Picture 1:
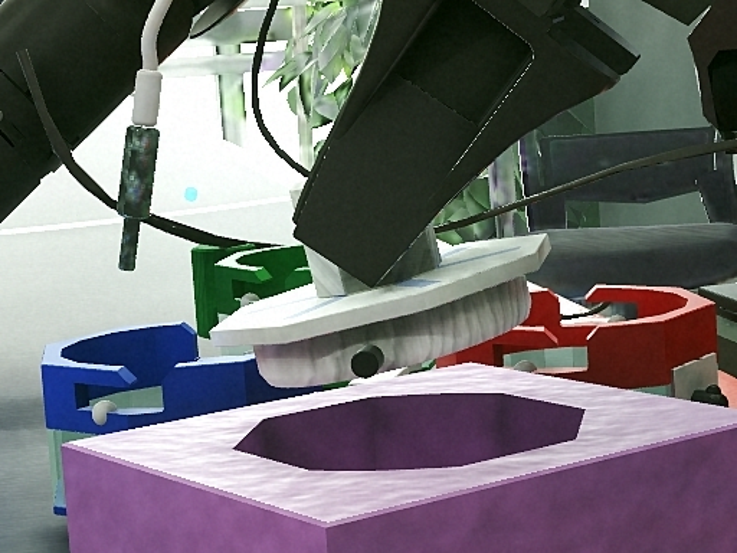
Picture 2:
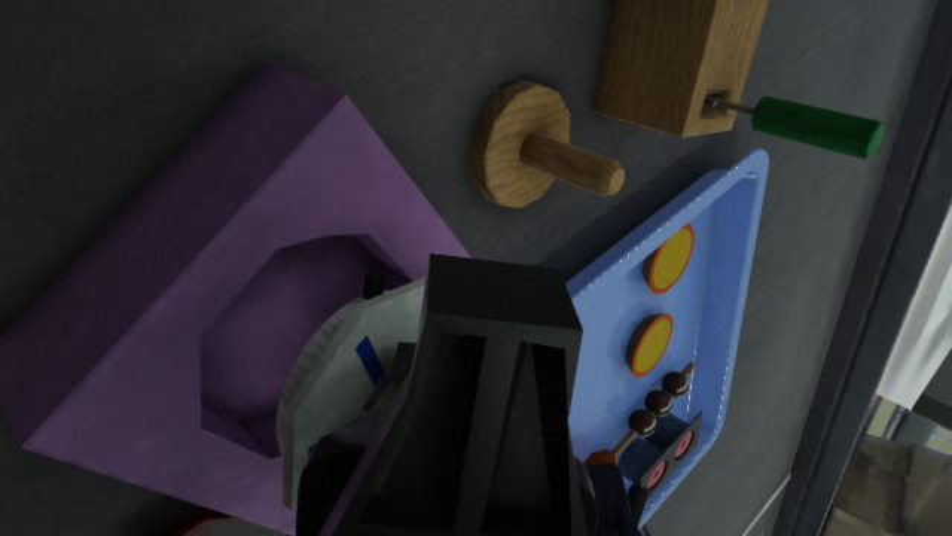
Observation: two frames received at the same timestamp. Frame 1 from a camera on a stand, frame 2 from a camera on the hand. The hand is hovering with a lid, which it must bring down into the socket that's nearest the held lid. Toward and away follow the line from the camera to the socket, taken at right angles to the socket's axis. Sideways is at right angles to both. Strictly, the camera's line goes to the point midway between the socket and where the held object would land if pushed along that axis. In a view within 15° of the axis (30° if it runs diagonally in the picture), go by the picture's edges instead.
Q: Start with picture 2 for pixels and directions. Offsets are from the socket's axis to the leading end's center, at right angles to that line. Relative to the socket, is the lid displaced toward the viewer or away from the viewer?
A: Away from the viewer
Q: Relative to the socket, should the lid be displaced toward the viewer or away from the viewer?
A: Toward the viewer
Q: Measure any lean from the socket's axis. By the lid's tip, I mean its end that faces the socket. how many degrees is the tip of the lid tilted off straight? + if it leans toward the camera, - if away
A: +7°
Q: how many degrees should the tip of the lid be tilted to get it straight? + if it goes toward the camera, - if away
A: -7°
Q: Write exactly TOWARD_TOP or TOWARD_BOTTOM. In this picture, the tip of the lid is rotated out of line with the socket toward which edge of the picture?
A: TOWARD_BOTTOM
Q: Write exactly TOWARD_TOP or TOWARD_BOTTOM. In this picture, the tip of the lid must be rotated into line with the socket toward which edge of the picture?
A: TOWARD_TOP
